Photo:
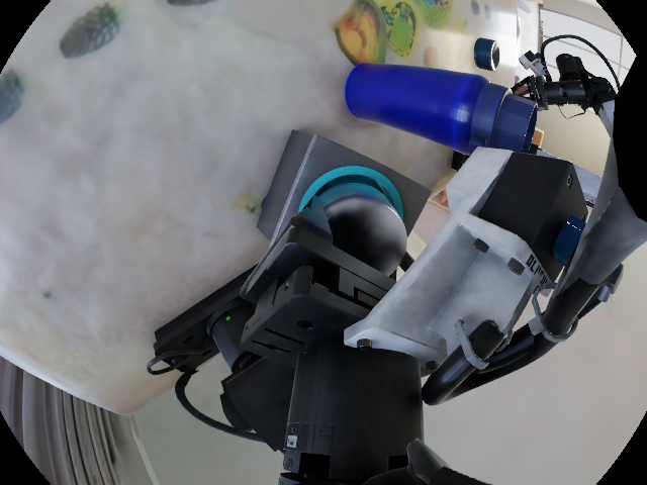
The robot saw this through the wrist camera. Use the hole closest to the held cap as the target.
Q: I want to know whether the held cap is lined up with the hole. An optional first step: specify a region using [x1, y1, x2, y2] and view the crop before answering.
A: [280, 110, 450, 280]
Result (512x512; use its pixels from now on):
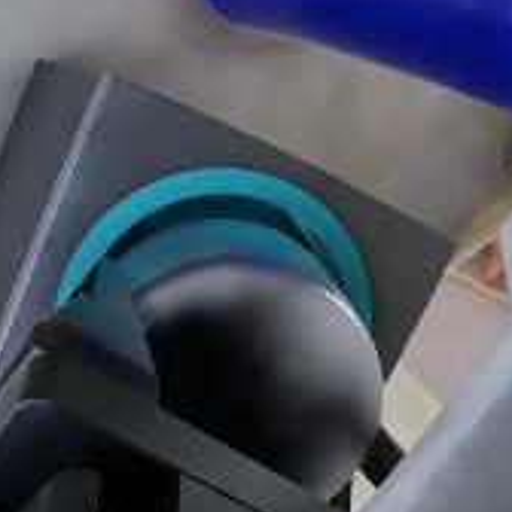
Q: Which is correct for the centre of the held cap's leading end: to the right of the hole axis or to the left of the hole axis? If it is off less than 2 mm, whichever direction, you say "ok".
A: left
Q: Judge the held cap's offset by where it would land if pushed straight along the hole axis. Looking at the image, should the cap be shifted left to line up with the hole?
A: No
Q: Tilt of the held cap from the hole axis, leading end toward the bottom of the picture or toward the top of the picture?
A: up
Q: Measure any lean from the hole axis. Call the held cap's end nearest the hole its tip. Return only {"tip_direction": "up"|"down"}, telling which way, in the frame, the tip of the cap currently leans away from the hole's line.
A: {"tip_direction": "up"}
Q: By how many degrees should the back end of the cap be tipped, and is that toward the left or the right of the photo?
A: 2°, toward the right.
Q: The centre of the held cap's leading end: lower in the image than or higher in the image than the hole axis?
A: lower
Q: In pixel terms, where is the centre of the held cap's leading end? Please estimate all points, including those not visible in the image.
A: (212, 350)
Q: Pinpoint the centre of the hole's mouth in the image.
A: (218, 333)
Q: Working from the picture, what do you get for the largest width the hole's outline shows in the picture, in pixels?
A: 277 px
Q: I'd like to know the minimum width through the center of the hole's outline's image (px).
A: 257 px
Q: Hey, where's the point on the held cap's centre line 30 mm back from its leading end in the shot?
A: (234, 408)
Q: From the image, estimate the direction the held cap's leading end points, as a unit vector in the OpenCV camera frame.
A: [-0.07, -0.48, 0.87]
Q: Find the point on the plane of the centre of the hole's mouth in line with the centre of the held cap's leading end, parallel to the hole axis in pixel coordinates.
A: (208, 344)
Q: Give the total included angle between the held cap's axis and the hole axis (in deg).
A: 6°
